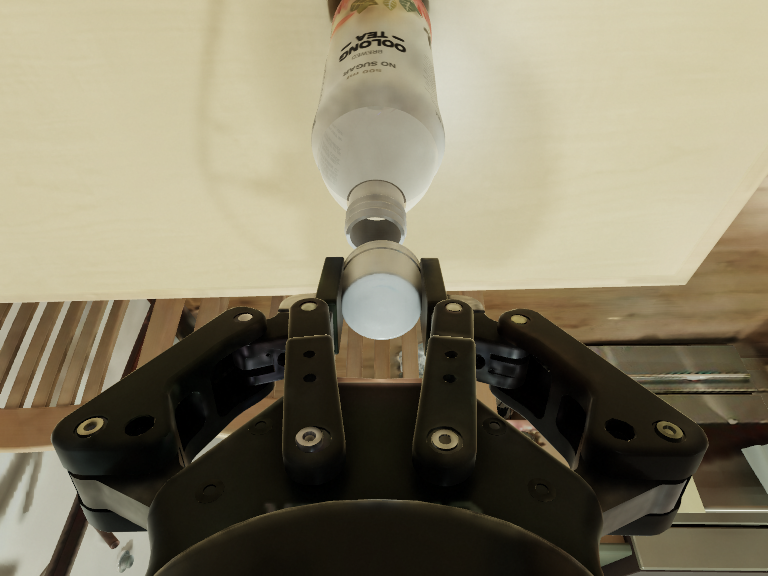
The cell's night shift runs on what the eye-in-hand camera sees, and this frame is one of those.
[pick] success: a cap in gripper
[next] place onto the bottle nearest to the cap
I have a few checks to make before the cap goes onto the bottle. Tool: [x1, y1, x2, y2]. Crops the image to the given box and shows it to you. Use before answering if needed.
[290, 160, 480, 350]
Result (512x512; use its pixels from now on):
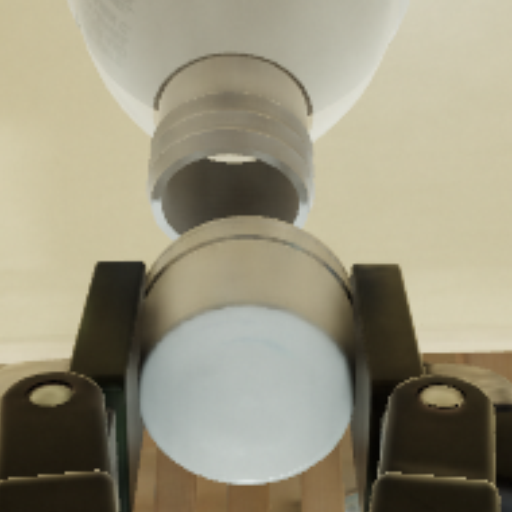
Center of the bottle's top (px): (230, 205)
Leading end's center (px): (247, 314)
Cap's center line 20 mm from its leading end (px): (246, 386)
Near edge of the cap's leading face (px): (251, 214)
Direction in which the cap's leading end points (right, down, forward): [0.01, -0.51, 0.86]
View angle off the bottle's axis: 45°
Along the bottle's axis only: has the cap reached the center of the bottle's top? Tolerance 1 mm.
No
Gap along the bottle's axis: 19.6 mm
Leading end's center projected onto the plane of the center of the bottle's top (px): (249, 220)
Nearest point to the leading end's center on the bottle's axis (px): (227, 301)
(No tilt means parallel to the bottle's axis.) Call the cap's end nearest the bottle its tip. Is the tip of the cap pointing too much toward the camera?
No
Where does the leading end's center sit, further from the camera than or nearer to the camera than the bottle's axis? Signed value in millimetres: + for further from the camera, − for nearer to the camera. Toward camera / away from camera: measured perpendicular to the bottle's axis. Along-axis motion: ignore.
3.1
